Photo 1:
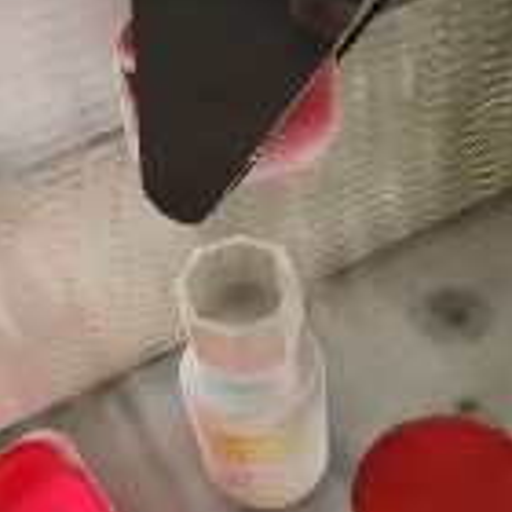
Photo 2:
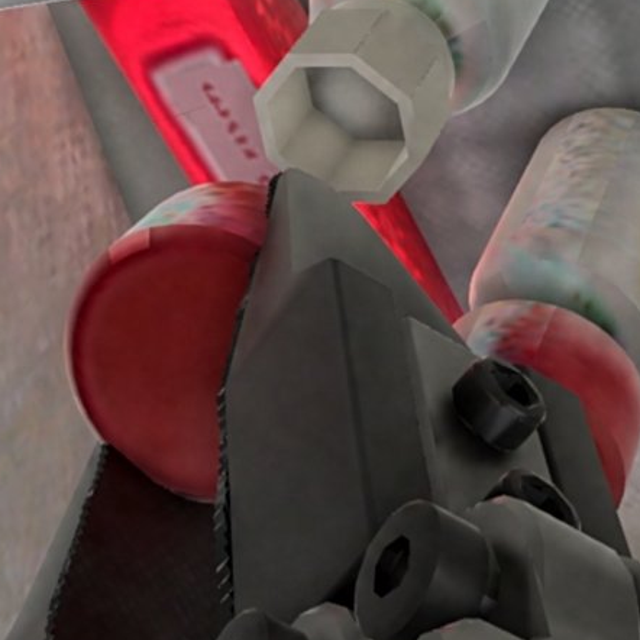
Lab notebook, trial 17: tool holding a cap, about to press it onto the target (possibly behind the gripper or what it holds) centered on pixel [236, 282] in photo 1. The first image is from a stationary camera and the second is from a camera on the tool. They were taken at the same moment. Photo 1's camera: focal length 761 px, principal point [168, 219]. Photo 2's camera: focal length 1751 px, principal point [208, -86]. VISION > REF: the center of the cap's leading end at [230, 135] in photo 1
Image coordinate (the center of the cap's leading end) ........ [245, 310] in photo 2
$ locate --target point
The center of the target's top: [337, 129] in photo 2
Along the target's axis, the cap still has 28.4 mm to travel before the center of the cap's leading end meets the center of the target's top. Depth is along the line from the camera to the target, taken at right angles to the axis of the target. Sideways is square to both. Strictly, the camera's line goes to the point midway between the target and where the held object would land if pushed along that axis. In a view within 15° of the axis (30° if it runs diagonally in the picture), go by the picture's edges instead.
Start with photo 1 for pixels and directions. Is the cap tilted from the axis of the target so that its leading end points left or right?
Left

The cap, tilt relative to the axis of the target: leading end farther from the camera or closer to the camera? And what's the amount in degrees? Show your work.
If it were straight, the cap would be seen about 48° from end-on
It's seen about 63° from end-on
Its rear end leans 63 - 48 = 15° farther from the camera, so its leading end points closer to the camera
Answer: Closer, 15°

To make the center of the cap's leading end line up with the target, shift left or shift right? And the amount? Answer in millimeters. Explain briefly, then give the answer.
Leading end at [230, 135], target at [236, 282]
Gap along the axis ≈ 28.4 mm
Pushed straight on, it lands at [251, 285]
Its miss has a component of 14.7 px right
Scale that way ≈ 7.2 px/mm
Offset = 14.7 / 7.2 = 2.0 mm
Answer: Left, 2.0 mm

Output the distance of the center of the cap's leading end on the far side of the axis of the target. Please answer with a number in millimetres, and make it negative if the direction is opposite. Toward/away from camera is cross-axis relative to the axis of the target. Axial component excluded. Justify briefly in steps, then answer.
Photo 1: leading end at [230, 135], target at [236, 282]
Photo 2: leading end at [245, 310], target at [337, 129]
Let g be the gap along the axis, d the offset away from photo 1's camera, and s the offset to the right in photo 1
s ≈ 2.0 mm
In photo 1 it looks 16.3 mm out along the axis: 0.6 g + 0.8 d - 0.01 s = 16.3
In photo 2 it looks 16.9 mm out along the axis: 0.6 g - 0.72 d - 0.36 s = 16.9
Solving: g = 28.3 mm, d = -0.9 mm
Answer: -0.9
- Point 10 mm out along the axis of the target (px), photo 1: [228, 237]
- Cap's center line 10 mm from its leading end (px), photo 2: [207, 356]
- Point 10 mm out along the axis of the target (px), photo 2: [300, 182]
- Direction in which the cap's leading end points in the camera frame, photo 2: [0.32, -0.15, 0.93]
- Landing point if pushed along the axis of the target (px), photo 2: [356, 140]
